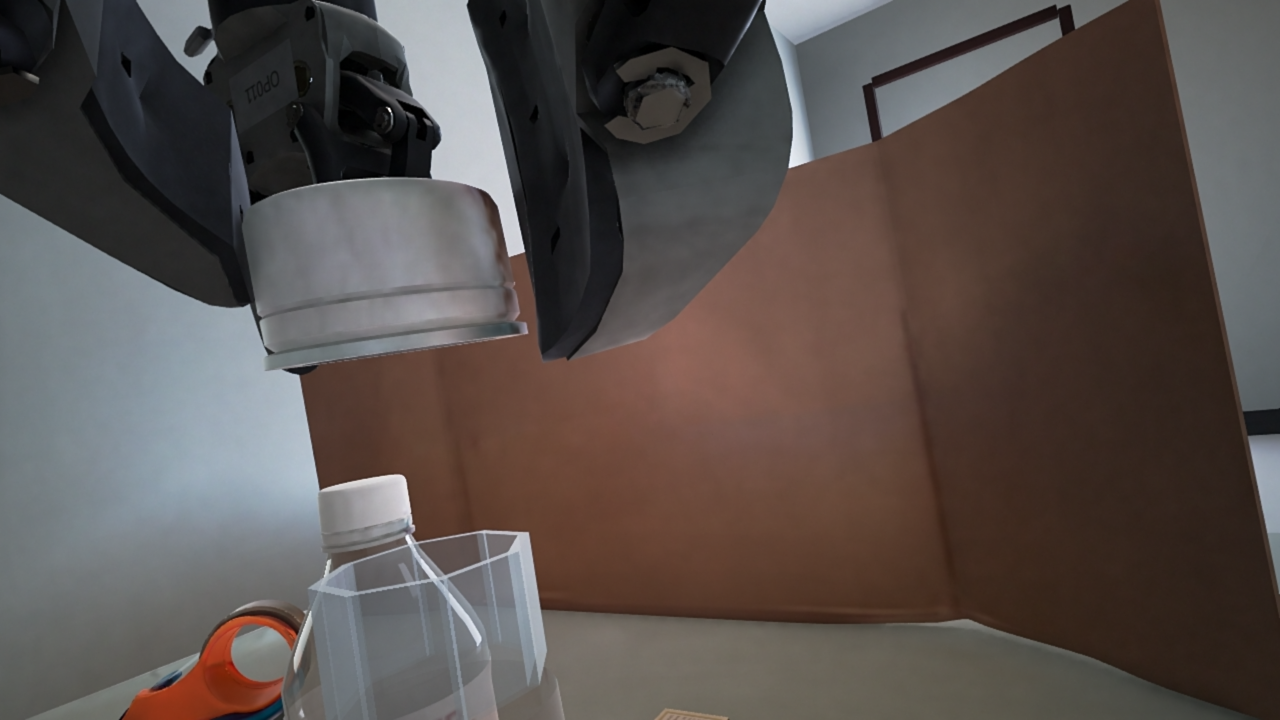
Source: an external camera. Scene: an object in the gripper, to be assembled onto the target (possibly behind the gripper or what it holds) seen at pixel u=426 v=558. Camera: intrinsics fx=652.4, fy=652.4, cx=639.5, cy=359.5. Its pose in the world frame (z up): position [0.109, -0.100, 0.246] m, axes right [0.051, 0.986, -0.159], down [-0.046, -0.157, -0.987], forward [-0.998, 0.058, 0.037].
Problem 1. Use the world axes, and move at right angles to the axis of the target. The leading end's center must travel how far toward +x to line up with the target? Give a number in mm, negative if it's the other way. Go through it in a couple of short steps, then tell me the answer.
Move to the right ≈ -1.1 mm, along [-0.29, 0.96, 0.00]
Move away from the viewer ≈ -2.8 mm, along [-0.96, -0.29, 0.00]
x: -1.1 × -0.29 + -2.8 × -0.96 = 3.0 mm
=> 3.0

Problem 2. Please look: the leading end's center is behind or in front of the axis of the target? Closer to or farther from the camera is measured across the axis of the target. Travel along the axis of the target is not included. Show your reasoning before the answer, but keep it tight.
Leading end at (404, 351), target at (426, 558)
Gap along the axis ≈ 27.3 mm
Pushed straight on, it lands at (434, 551)
Its miss has a component of 4.2 px away from the viewer
Scale that way ≈ 1.47 px/mm
Offset = 4.2 / 1.47 = 2.9 mm
=> Behind

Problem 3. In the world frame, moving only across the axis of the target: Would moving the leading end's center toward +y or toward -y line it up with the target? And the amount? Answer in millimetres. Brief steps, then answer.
Move to the right ≈ -1.1 mm, along [-0.29, 0.96, 0.00]
Move away from the viewer ≈ -2.8 mm, along [-0.96, -0.29, 0.00]
y: -1.1 × 0.96 + -2.8 × -0.29 = -0.2 mm
=> -y, 0.2 mm

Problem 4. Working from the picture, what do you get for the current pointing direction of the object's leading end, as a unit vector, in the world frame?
[-0.09, -0.01, -1.00]

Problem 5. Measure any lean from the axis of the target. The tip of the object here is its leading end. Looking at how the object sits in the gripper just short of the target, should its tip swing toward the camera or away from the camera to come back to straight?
Its tip should swing 5° toward the camera.

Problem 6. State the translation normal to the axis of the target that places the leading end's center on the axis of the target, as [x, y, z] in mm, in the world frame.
[3.0, -0.2, 0.0]

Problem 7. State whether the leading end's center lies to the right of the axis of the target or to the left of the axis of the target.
Right

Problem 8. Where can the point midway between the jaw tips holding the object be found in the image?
(393, 267)

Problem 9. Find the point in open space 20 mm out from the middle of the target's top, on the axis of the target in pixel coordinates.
(403, 405)

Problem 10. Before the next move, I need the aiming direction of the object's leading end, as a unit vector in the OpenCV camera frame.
[0.14, 0.99, 0.05]

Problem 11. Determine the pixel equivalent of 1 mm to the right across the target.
8.3

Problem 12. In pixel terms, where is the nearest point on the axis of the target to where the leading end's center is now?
(395, 350)
